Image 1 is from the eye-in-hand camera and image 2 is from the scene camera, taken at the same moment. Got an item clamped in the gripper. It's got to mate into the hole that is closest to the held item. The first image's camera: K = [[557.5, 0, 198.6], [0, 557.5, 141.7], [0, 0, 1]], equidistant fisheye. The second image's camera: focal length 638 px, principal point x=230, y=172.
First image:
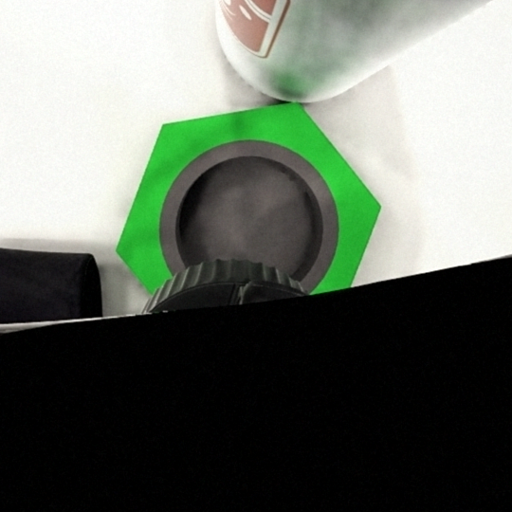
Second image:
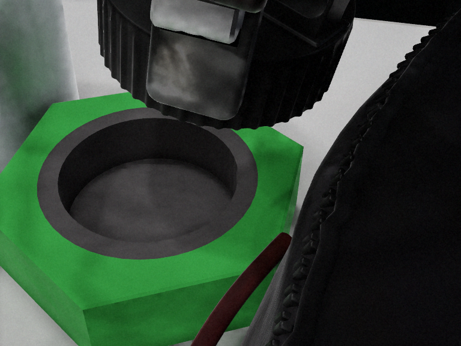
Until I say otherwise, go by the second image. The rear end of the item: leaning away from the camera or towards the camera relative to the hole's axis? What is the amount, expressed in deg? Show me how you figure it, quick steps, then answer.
Leading end at x=218, y=48
10 mm back along its center line: x=223, y=19
If it were straight, that would be at x=218, y=17
The difference has a component of 1.7 px towards the camera
At about 1.85 px/mm, that's 1.7 / 1.85 = 0.9 mm
Its rear end leans asin(0.9 / 10) = 5° that way, so its leading end points away from the camera
=> 5 deg towards

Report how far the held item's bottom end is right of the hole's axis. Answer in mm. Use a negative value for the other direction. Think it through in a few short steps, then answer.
Leading end at x=218, y=48, hole at x=148, y=173
Gap along the axis ≈ 71.6 mm
Pushed straight in, it lands at x=217, y=215
Its miss has a component of 66.2 px right
Scale that way ≈ 2.64 px/mm
Offset = 66.2 / 2.64 = 25.1 mm
=> 25.1

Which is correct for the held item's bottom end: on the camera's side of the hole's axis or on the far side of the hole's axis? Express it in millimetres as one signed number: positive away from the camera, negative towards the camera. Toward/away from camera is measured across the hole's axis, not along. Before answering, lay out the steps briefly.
Leading end at x=218, y=48, hole at x=148, y=173
Gap along the axis ≈ 71.6 mm
Pushed straight in, it lands at x=217, y=215
Its miss has a component of 45.3 px towards the camera
Scale that way ≈ 1.87 px/mm
Offset = 45.3 / 1.87 = 24.2 mm
=> -24.2

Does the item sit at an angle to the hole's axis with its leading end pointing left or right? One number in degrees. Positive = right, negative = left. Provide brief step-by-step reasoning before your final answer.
Leading end at x=218, y=48
10 mm back along its center line: x=223, y=19
If it were straight, that would be at x=218, y=17
The difference has a component of 4.7 px right
At about 3.56 px/mm, that's 4.7 / 3.56 = 1.3 mm
Its rear end leans asin(1.3 / 10) = 7° that way, so its leading end points left
=> -7
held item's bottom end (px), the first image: x=230, y=347
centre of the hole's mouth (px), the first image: x=249, y=230
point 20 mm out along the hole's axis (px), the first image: x=251, y=236
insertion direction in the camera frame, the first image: [0.04, 0.04, 1.00]
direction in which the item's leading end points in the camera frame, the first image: [0.06, -0.12, 0.99]
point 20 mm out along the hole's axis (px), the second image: x=145, y=134
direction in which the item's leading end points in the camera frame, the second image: [-0.16, 0.66, 0.74]
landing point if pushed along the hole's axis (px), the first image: x=229, y=299
